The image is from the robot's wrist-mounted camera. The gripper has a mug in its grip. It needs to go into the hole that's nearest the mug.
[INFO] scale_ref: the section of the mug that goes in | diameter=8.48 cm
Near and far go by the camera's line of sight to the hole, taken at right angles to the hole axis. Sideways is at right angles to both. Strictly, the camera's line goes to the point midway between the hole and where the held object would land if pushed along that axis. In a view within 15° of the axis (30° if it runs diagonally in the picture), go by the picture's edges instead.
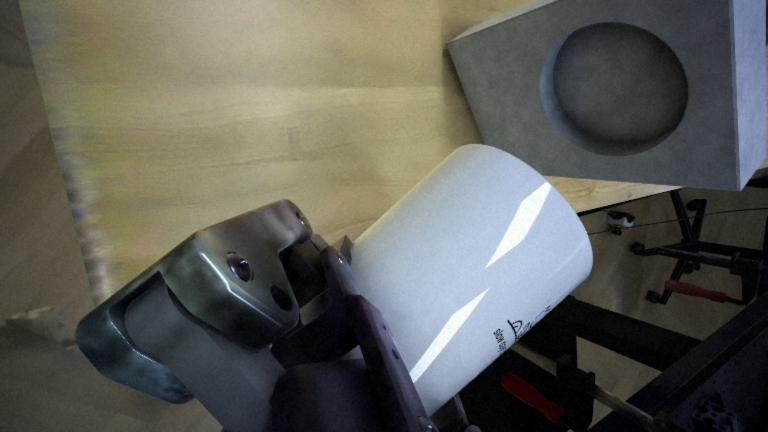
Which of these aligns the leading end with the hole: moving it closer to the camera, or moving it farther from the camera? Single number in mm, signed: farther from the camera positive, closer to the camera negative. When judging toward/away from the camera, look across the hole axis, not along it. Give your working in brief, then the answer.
Leading end at [510, 216], hole at [602, 96]
Gap along the axis ≈ 111.9 mm
Pushed straight in, it lands at [630, 103]
Its miss has a component of 11.9 px closer to the camera
Scale that way ≈ 1.62 px/mm
Offset = 11.9 / 1.62 = 7.3 mm
Answer: 7.3

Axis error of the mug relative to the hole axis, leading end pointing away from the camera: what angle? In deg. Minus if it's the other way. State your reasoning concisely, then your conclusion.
If it were straight, the mug would be seen about 57° from end-on
It's seen about 62° from end-on
Its tail end leans 62 - 57 = 5° farther from the camera, so its leading end points closer to the camera
Answer: -5
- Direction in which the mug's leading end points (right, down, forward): [0.76, -0.61, 0.22]
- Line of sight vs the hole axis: 37 degrees
